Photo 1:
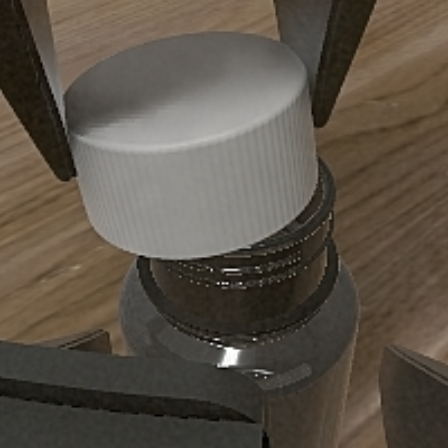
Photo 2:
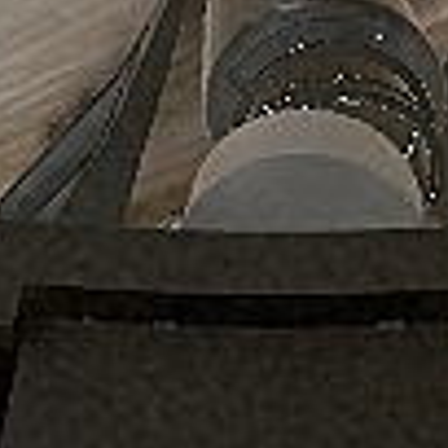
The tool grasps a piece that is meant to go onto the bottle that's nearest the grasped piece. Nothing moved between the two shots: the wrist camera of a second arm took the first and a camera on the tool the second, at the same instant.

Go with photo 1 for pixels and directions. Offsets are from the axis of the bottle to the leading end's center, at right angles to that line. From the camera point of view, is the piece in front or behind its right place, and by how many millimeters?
In front, 5.0 mm
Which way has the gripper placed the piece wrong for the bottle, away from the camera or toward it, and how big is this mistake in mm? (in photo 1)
Toward the camera, 5.0 mm.
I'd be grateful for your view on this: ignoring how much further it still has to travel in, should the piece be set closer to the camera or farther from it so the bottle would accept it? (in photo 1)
farther
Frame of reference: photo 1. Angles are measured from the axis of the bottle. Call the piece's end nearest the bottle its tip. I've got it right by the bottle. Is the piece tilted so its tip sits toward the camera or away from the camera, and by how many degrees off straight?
Tip toward the camera, 4°
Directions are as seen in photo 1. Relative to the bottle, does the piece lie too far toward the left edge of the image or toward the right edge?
It lies too far toward the left edge.
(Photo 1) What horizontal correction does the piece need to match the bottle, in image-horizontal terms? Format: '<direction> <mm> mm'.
right 6.0 mm
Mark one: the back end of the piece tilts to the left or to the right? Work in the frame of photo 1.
left
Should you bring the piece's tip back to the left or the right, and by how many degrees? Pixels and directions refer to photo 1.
The left, 8°
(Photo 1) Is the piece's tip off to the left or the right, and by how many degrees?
The right, 8°
